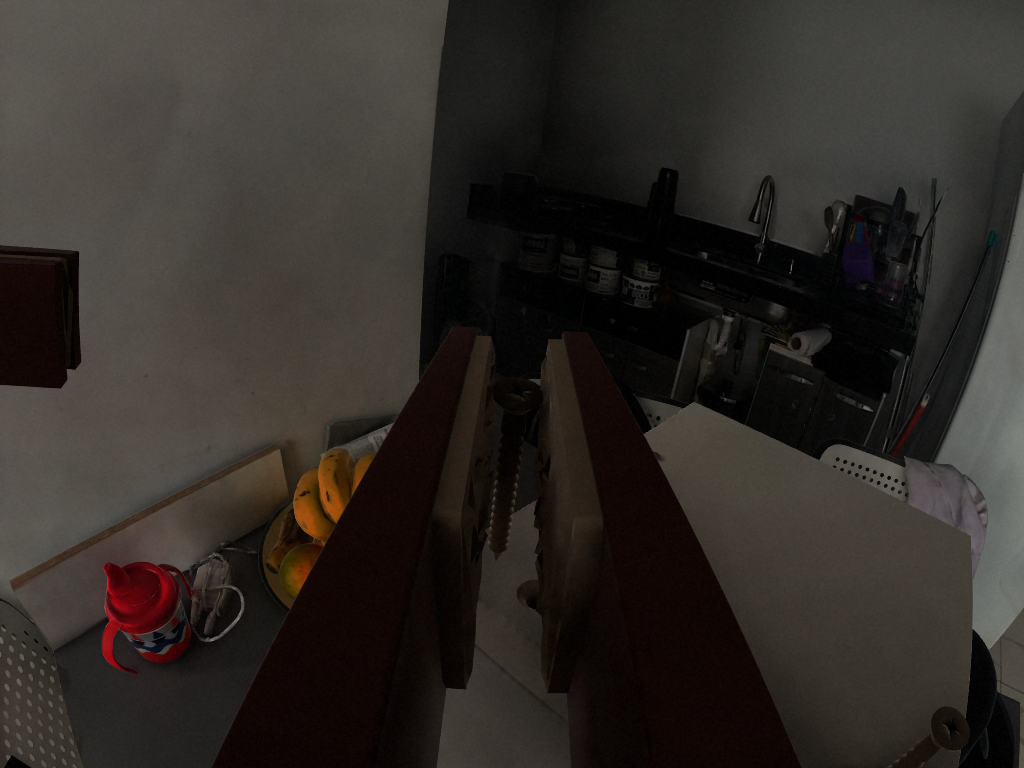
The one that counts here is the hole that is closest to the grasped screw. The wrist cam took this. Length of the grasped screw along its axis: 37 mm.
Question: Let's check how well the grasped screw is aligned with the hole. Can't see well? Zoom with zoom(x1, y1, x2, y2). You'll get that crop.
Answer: zoom(400, 380, 670, 650)
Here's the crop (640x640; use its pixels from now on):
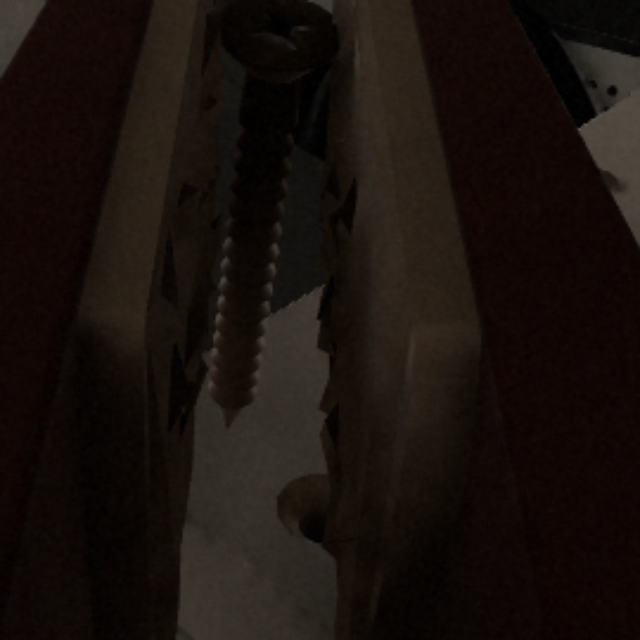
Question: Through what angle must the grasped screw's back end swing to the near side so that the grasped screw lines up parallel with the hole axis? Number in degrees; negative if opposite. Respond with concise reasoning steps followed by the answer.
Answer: Bottom at x=227, y=429
30 mm back along its center line: x=267, y=119
If it were straight, that would be at x=271, y=87
The difference has a component of 28.7 px to the near side
At about 8.29 px/mm, that's 28.7 / 8.29 = 3.5 mm
Its back end leans asin(3.5 / 30) = 7° that way, so its bottom points to the far side
=> -7
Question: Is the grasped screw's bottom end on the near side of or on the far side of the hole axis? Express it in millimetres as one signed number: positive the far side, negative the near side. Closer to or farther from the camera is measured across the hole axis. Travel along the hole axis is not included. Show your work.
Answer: Bottom at x=227, y=429, hole at x=325, y=509
Gap along the axis ≈ 5.1 mm
Pushed straight in, it lands at x=221, y=473
Its miss has a component of 18.4 px to the far side
Scale that way ≈ 9.39 px/mm
Offset = 18.4 / 9.39 = 2.0 mm
=> 2.0
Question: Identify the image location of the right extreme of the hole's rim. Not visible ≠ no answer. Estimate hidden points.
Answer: x=368, y=515
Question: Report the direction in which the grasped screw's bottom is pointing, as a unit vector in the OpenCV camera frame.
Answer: [-0.10, 0.84, 0.53]
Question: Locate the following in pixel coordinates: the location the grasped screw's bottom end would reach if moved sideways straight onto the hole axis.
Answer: x=335, y=466
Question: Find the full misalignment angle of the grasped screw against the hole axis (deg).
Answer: 7
